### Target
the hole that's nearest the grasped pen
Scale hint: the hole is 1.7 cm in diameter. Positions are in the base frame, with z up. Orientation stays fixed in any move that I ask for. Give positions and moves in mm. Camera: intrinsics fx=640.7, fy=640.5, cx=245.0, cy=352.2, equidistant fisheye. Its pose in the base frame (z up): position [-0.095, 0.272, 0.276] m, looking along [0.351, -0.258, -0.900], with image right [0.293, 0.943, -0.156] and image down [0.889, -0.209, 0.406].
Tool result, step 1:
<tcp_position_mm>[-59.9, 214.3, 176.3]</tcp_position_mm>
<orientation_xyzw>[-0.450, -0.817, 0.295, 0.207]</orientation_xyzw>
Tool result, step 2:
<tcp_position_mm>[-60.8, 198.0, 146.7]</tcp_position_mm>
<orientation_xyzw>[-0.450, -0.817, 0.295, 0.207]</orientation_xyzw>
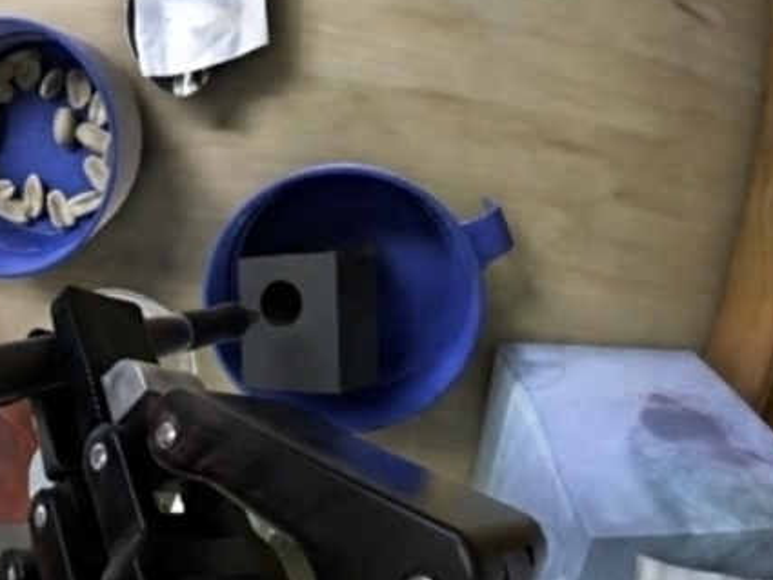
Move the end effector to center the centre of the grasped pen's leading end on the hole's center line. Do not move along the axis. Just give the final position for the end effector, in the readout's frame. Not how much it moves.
[-64.3, 197.9, 145.2]
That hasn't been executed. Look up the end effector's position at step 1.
[-59.9, 214.3, 176.3]
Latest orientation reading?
[-0.450, -0.817, 0.295, 0.207]
